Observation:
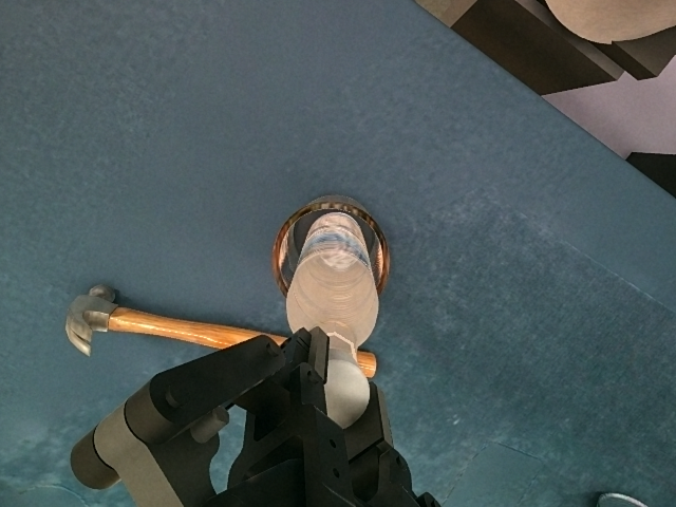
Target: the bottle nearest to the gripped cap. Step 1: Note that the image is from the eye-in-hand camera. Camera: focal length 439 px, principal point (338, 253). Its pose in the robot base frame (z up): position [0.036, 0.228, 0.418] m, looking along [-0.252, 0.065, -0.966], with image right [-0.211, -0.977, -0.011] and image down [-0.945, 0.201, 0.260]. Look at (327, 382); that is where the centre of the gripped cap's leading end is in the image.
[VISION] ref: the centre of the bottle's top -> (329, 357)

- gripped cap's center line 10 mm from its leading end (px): (331, 392)
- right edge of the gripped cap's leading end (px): (362, 381)
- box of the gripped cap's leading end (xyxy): [292, 348, 362, 415]
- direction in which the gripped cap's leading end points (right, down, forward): [-0.19, -0.13, 0.97]
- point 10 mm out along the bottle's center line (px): (329, 368)
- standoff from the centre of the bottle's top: 10.1 mm
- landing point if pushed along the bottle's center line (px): (328, 370)
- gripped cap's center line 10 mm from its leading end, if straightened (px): (326, 395)
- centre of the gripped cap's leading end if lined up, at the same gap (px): (329, 368)

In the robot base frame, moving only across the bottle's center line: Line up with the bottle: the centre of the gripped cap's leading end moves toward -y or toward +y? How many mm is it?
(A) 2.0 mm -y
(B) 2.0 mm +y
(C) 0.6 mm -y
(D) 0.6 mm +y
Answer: A

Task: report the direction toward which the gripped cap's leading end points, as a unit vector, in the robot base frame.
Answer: [-0.08, 0.22, -0.97]

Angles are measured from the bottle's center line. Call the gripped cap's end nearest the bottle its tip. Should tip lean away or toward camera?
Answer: toward

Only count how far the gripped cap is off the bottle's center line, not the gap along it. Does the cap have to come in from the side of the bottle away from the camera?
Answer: Yes

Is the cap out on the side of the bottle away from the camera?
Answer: Yes

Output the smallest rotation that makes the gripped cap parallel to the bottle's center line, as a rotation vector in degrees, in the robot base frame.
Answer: [-13, -5, 0]

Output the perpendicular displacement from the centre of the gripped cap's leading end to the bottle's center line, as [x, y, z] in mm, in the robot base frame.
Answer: [6.3, -2.0, 0.0]

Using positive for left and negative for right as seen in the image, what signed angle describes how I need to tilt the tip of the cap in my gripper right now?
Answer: -11°
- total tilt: 14°
